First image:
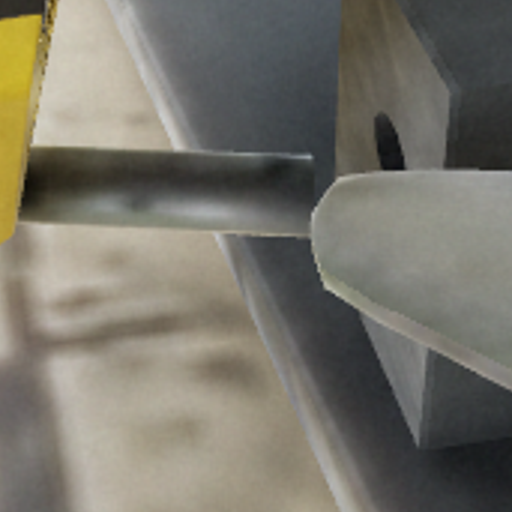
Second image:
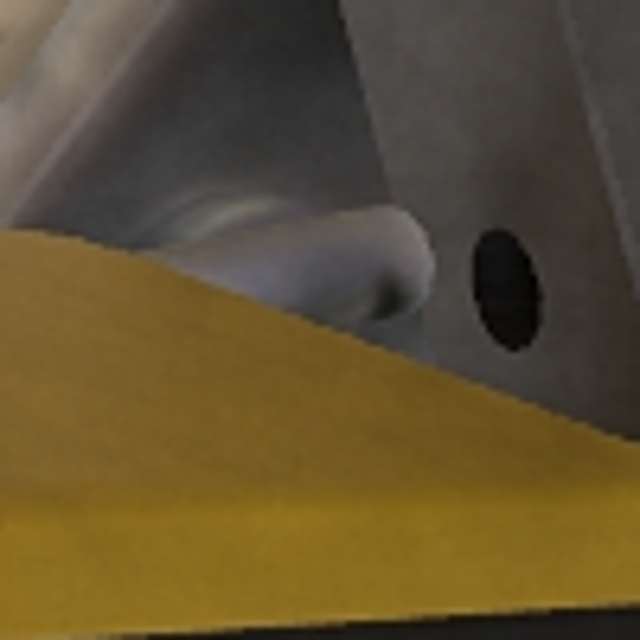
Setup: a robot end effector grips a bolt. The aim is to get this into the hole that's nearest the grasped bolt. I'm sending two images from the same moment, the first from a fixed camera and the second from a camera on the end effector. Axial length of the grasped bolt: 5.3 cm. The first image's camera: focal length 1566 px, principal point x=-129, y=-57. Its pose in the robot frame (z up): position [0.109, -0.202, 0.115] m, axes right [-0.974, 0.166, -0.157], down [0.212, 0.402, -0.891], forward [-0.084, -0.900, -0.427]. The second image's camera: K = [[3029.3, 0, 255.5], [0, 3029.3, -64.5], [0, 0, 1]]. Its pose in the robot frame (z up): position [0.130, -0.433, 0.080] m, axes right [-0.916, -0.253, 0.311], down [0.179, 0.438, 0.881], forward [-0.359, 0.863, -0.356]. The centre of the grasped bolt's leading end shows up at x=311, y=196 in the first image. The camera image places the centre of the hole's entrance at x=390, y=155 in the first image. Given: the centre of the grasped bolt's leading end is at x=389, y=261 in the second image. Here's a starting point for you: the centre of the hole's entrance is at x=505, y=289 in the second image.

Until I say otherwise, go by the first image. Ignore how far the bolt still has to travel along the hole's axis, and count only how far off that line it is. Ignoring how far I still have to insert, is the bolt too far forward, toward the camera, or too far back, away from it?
It's too far back.

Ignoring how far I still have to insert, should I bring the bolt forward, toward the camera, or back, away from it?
I should bring it forward.

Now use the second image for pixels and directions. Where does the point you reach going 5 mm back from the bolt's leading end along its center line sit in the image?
x=317, y=277

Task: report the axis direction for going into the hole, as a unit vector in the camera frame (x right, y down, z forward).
[0.88, -0.13, 0.45]

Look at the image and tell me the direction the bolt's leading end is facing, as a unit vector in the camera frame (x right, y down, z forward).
[0.74, -0.08, 0.67]

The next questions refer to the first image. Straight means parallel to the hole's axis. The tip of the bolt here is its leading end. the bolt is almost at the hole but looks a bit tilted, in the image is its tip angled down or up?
its tip is angled down.

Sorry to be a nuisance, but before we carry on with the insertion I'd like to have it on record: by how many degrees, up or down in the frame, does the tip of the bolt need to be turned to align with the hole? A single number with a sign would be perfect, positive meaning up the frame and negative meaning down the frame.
+12.0°

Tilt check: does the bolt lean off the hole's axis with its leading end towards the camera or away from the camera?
towards

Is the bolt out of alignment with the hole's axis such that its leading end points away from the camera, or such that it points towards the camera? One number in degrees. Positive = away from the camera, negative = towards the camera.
-8.8

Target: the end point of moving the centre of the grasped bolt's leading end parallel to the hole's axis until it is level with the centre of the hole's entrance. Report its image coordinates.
x=390, y=183

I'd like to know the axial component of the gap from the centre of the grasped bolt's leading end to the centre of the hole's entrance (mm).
6.0 mm

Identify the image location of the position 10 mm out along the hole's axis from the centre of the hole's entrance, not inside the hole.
x=257, y=177

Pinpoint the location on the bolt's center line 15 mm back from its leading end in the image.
x=110, y=187

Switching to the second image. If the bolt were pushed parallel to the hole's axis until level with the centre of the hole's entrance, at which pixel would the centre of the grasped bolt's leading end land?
x=489, y=241

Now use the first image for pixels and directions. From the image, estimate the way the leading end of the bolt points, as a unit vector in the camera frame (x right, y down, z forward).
[0.98, 0.01, -0.20]

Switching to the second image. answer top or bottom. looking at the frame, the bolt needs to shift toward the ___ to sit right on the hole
bottom
